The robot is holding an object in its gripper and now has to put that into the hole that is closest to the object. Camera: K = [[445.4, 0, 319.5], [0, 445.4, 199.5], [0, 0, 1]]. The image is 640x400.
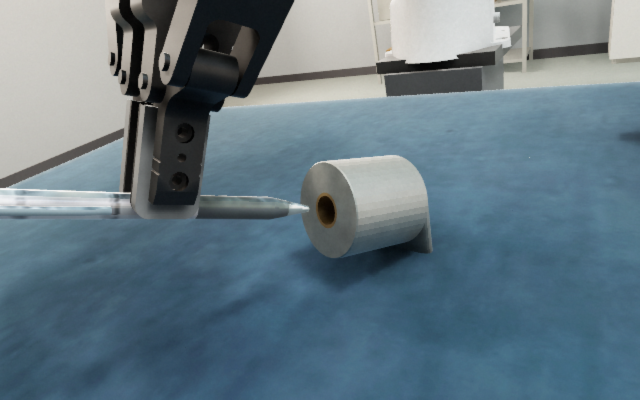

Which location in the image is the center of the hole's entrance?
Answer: (326, 210)
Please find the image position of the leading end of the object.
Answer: (307, 208)
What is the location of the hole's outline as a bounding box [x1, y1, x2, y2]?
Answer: [317, 195, 334, 225]
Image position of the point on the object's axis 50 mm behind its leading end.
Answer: (204, 207)
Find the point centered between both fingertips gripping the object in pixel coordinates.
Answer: (159, 189)
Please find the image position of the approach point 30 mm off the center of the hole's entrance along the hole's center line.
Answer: (269, 219)
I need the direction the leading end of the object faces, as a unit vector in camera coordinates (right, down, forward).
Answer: [0.78, 0.03, 0.62]
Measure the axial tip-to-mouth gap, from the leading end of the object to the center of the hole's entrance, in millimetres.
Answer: 10 mm
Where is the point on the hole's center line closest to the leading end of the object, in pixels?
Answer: (308, 213)
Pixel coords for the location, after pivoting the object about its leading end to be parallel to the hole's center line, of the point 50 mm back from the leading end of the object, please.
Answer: (201, 225)
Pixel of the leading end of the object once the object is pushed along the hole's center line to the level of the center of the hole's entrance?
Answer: (325, 206)
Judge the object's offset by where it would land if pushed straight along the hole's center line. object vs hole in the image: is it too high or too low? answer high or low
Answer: high
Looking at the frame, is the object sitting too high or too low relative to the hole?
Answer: Too high
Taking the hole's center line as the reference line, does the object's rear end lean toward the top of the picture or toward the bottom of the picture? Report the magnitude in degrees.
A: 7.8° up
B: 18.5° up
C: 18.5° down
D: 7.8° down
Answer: A
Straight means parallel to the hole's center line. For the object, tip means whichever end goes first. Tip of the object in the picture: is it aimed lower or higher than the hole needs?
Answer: lower
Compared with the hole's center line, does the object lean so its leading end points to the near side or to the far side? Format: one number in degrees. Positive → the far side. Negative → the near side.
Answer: 5.2
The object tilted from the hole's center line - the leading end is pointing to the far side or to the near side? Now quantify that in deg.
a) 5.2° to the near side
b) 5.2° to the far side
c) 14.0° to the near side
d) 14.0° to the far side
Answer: b
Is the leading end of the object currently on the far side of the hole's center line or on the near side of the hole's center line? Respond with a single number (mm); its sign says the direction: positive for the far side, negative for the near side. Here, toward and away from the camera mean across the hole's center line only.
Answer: 0
